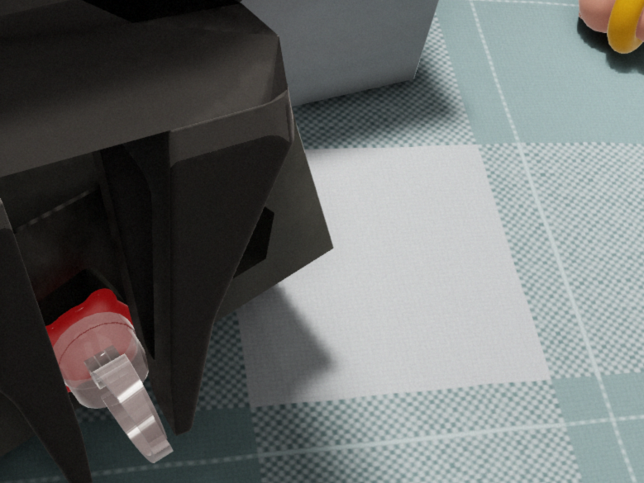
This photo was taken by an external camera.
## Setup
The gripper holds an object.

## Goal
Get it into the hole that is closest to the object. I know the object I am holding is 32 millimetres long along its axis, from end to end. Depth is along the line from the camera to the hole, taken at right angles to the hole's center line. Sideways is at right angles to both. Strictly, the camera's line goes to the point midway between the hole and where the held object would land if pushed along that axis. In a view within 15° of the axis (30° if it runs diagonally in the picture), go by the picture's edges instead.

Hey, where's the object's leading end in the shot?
(83, 336)
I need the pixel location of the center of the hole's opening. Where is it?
(78, 329)
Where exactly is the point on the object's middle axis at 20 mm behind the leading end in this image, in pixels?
(129, 403)
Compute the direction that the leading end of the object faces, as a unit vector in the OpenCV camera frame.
[-0.59, -0.54, 0.59]
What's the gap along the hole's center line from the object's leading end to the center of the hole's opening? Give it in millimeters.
3.3 mm
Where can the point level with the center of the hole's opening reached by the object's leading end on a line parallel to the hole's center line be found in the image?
(76, 329)
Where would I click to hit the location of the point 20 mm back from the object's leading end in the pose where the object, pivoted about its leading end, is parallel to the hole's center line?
(129, 380)
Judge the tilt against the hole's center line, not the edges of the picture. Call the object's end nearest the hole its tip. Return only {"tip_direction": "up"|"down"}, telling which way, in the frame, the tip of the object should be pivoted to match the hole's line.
{"tip_direction": "down"}
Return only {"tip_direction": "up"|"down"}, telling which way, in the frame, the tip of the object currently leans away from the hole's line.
{"tip_direction": "up"}
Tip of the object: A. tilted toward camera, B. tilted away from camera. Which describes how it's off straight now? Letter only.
A
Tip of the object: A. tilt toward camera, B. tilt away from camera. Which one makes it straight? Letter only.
B
